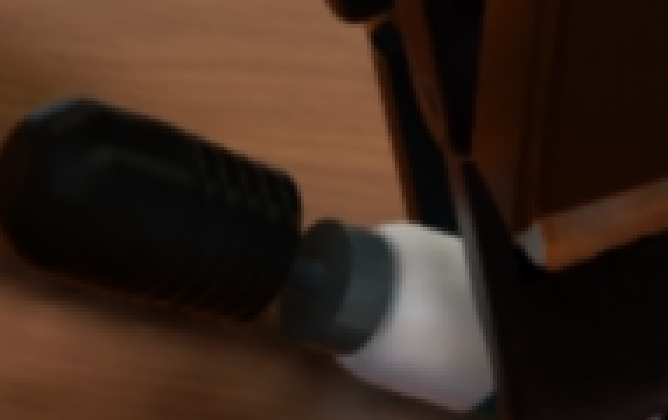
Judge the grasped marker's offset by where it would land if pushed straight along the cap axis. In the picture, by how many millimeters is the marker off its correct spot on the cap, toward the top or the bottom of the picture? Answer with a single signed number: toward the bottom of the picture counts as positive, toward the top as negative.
+1.5 mm

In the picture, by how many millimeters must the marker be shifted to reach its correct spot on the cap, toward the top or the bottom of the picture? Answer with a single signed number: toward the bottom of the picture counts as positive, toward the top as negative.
-1.5 mm

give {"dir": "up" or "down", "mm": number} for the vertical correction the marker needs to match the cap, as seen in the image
{"dir": "up", "mm": 1.5}

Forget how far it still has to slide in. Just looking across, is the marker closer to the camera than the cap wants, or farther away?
farther away

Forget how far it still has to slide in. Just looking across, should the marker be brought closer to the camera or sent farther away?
closer

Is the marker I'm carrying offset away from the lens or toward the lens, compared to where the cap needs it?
It's offset away from the lens.
